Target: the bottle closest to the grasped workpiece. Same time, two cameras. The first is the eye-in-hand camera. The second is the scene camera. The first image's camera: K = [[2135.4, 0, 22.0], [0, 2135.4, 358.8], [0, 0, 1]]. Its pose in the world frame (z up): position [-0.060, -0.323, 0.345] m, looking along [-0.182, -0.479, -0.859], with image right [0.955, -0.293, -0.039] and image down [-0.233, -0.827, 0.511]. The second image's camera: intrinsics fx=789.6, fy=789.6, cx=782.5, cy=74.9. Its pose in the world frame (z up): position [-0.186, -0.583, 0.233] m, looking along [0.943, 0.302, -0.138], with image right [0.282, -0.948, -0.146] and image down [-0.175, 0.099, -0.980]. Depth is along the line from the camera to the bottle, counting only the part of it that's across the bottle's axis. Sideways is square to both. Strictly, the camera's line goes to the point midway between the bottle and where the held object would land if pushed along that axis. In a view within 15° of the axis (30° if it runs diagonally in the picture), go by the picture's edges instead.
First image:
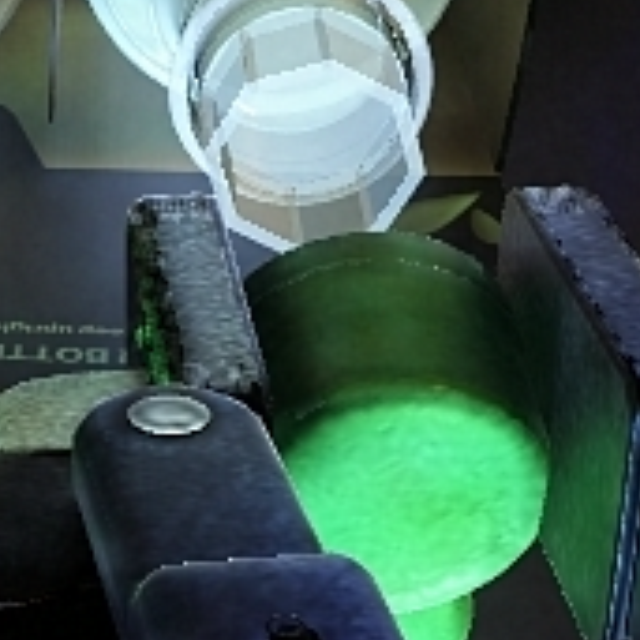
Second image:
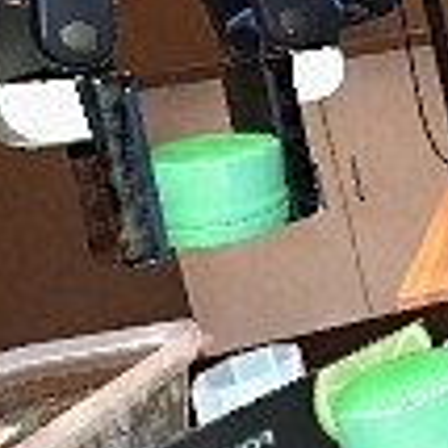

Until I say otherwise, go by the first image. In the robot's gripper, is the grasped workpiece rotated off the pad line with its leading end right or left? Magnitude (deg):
0°
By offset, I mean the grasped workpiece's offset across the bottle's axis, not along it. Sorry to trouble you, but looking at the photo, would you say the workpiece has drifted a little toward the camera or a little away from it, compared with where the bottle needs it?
away
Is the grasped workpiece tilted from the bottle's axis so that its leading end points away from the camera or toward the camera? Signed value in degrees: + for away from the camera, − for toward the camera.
-10
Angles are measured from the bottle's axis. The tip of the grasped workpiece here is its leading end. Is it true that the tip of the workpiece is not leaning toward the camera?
No
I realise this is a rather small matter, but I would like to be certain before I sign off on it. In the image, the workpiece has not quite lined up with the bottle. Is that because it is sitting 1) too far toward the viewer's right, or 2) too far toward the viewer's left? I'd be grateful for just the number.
1
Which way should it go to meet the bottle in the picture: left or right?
Left
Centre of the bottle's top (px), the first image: (313, 162)
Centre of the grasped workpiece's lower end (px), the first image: (357, 357)
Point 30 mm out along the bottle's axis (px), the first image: (342, 321)
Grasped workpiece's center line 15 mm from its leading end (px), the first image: (385, 485)
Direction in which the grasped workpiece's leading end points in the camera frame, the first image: [-0.02, -0.64, 0.77]
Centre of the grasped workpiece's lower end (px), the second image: (219, 224)
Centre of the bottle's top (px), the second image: (246, 366)
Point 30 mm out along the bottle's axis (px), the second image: (213, 237)
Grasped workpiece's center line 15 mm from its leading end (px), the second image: (212, 157)
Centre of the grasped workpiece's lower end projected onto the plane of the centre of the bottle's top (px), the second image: (255, 365)
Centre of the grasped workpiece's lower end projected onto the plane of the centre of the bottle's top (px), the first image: (324, 180)
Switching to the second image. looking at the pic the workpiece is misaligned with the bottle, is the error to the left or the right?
to the right
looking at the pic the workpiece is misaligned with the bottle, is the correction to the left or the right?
to the left
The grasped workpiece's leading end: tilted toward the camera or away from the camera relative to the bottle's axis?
Away
